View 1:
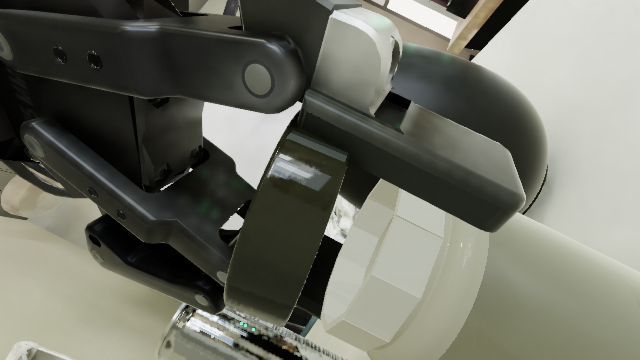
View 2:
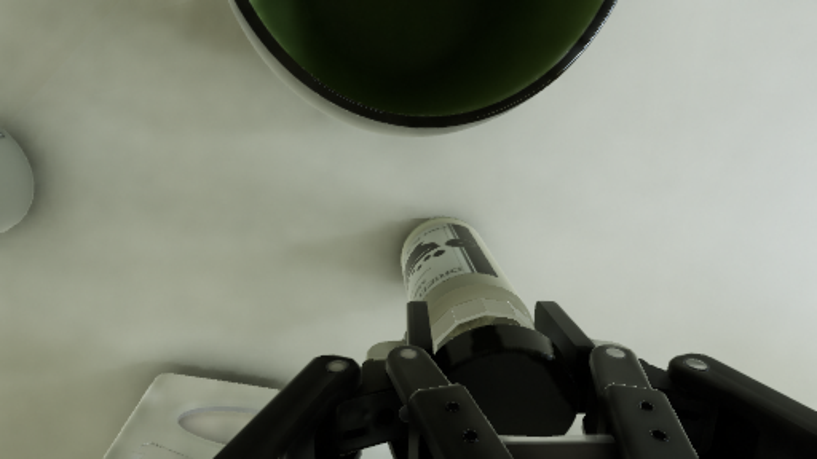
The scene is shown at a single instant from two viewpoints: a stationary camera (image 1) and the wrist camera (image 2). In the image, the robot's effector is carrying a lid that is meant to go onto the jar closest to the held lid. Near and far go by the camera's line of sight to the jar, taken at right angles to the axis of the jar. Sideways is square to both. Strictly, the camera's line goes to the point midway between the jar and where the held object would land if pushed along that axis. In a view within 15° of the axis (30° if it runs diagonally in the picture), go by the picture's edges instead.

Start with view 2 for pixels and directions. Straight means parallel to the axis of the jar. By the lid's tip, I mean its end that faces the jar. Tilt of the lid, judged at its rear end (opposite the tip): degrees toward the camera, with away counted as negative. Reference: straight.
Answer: -2°
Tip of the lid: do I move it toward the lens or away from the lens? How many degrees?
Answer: Away from the lens, 2°
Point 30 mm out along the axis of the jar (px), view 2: (513, 431)
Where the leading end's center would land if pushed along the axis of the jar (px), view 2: (486, 362)
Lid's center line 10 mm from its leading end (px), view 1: (277, 205)
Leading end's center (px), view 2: (494, 382)
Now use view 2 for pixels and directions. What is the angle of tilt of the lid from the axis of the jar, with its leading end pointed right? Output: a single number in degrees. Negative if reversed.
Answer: 5
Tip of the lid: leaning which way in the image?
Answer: Right
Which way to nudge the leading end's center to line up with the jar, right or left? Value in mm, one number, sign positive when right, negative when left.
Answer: -0.3
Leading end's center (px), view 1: (319, 221)
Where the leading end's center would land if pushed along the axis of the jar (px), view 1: (359, 241)
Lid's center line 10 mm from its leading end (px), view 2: (501, 407)
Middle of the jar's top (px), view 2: (485, 362)
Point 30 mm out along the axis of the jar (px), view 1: (239, 182)
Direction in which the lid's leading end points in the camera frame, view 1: [0.94, 0.35, 0.01]
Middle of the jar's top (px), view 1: (358, 241)
